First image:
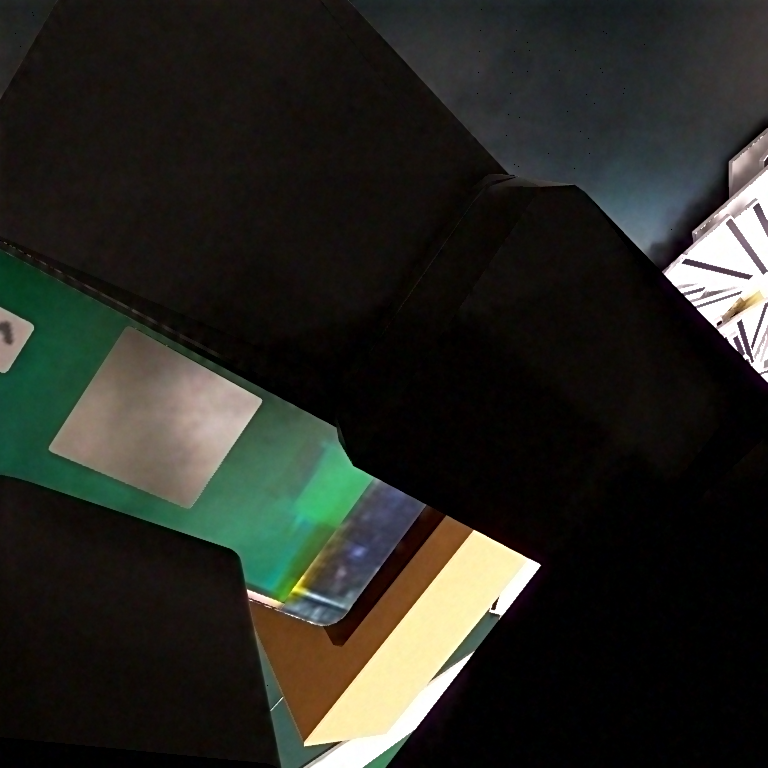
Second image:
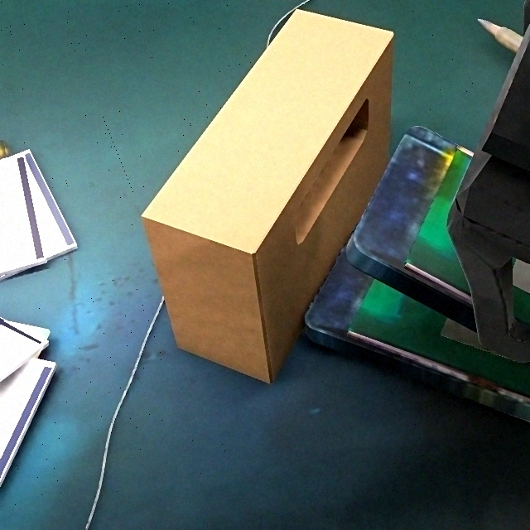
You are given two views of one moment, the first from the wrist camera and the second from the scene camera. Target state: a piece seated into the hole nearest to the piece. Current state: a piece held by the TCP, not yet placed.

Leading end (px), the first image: (394, 528)
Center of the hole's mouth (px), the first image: (384, 548)
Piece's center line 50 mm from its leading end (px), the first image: (210, 435)
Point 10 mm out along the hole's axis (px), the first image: (363, 542)
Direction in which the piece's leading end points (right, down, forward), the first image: [0.76, 0.50, 0.42]
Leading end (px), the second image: (376, 188)
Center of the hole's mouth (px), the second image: (334, 170)
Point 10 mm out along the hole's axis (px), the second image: (361, 178)
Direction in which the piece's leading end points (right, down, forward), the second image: [-0.88, -0.47, 0.04]
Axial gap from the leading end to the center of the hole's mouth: 21 mm
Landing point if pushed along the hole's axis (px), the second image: (316, 170)
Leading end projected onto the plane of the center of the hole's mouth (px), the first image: (438, 543)
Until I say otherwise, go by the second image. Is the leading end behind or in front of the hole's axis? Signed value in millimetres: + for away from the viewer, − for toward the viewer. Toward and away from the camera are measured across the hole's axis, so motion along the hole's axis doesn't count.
-18
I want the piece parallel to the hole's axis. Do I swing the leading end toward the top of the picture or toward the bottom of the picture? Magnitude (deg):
Down, 11°
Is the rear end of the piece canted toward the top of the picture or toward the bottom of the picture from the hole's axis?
Down
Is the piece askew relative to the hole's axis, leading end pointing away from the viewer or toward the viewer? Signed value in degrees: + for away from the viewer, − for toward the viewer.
-16
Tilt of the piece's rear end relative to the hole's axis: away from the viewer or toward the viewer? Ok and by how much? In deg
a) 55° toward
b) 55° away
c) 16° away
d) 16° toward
c
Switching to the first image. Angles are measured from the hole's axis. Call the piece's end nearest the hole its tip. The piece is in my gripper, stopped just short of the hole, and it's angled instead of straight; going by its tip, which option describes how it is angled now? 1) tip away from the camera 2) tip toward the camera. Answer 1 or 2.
2
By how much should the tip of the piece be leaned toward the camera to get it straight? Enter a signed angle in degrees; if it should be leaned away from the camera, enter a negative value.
-18°
